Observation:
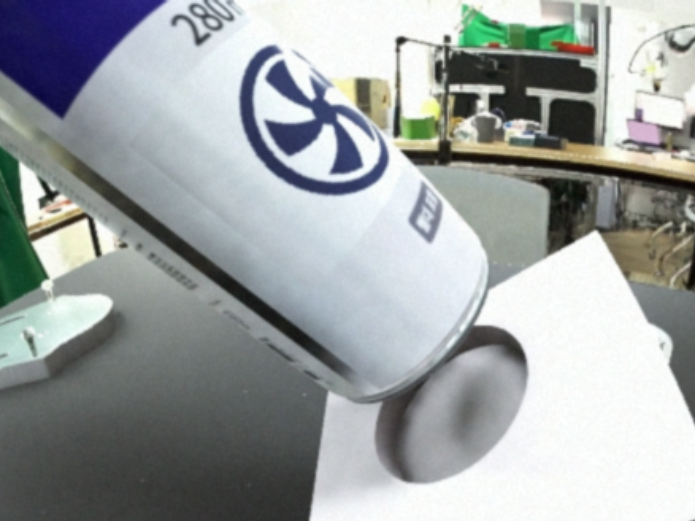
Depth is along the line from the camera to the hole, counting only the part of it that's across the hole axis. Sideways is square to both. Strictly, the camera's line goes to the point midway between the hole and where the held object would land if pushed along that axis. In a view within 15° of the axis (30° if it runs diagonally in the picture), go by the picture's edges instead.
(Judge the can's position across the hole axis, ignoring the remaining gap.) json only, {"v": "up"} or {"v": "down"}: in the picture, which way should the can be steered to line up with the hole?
{"v": "down"}

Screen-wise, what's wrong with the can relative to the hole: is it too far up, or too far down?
It's too far up on the screen.

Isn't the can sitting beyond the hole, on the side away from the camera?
No

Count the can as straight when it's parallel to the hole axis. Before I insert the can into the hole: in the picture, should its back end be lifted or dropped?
Lifted

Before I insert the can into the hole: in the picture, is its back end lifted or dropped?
Dropped

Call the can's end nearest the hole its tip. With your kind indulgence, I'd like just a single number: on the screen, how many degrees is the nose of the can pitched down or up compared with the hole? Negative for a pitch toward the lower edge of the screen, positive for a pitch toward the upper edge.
+2°
